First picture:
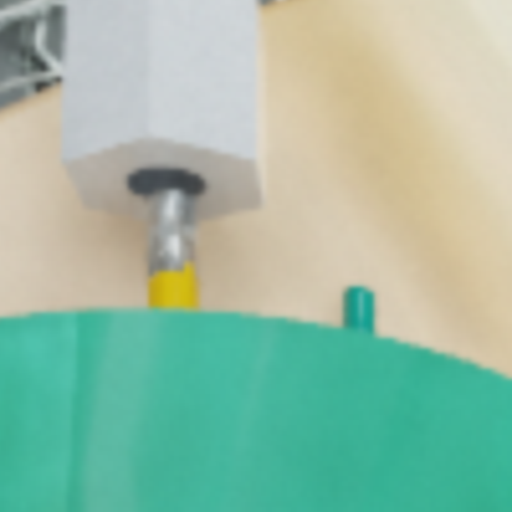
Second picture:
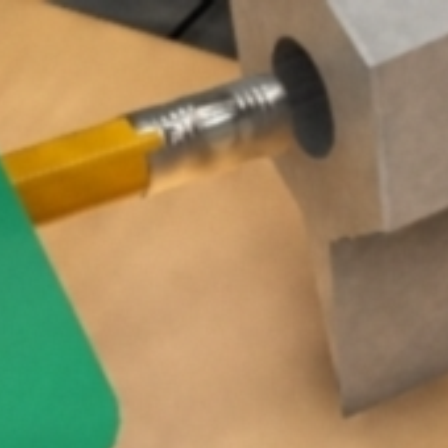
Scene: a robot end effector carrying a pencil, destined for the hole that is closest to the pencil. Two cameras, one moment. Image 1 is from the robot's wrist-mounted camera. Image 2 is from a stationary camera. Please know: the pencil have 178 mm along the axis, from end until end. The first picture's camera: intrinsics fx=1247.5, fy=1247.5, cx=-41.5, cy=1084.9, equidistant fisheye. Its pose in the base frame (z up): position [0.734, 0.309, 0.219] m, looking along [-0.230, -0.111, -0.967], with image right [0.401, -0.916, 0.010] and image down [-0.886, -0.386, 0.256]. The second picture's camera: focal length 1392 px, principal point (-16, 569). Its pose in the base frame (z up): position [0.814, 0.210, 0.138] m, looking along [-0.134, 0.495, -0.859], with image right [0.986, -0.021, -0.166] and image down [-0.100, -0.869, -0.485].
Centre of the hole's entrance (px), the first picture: (165, 184)
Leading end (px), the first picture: (170, 203)
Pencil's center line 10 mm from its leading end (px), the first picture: (172, 255)
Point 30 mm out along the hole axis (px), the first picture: (161, 357)
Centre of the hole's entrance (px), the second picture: (301, 98)
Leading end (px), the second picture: (271, 113)
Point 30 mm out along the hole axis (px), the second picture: (19, 219)
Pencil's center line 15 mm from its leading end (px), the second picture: (132, 158)
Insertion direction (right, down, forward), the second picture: [0.91, -0.40, 0.05]
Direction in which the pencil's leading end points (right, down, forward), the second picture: [0.92, -0.35, 0.19]
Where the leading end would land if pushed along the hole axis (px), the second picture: (305, 98)
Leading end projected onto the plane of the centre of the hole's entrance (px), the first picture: (170, 183)
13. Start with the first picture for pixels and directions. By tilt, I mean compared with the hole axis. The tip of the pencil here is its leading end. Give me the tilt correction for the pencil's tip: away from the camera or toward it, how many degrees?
Toward the camera, 8°
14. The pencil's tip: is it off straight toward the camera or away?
Away, by 8°.
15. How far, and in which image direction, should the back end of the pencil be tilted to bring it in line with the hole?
3° to the left
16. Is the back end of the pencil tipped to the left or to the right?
right
